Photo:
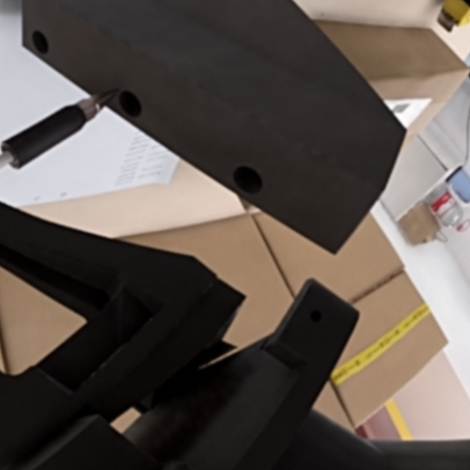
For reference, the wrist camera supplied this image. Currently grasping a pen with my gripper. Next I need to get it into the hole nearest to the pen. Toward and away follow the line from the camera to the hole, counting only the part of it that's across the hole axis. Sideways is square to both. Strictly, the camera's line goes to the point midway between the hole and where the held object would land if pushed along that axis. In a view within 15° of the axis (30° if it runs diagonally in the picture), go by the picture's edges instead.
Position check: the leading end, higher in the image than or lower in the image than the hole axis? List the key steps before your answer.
Leading end at [118, 89], hole at [130, 104]
Gap along the axis ≈ 0.4 mm
Pushed straight in, it lands at [119, 88]
Its miss has a component of 18.7 px toward the top of the picture
Scale that way ≈ 2.56 px/mm
Offset = 18.7 / 2.56 = 7.3 mm
Answer: higher
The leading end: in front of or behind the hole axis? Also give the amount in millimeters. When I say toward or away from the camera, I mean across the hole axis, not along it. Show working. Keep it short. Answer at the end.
Leading end at [118, 89], hole at [130, 104]
Gap along the axis ≈ 0.4 mm
Pushed straight in, it lands at [119, 88]
Its miss has a component of 0.5 px away from the viewer
Scale that way ≈ 1.6 px/mm
Offset = 0.5 / 1.6 = 0.3 mm
Answer: behind, 0.3 mm
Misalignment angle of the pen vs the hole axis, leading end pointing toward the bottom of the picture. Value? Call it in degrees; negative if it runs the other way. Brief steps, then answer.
Leading end at [118, 89]
50 mm back along its center line: [17, 152]
If it were straight, that would be at [15, 149]
The difference has a component of 2.9 px toward the bottom of the picture
At about 3.03 px/mm, that's 2.9 / 3.03 = 1.0 mm
Its tail end leans asin(1.0 / 50) = 1° that way, so its leading end points toward the top of the picture
Answer: -1
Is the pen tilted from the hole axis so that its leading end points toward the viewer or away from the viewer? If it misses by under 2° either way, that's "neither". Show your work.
If it were straight, the pen would be seen about 52° from end-on
It's seen about 51° from end-on
Its tail end leans 52 - 51 = 1° toward the viewer, so its leading end points away from the viewer
Answer: neither
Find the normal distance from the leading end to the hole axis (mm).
7.3 mm
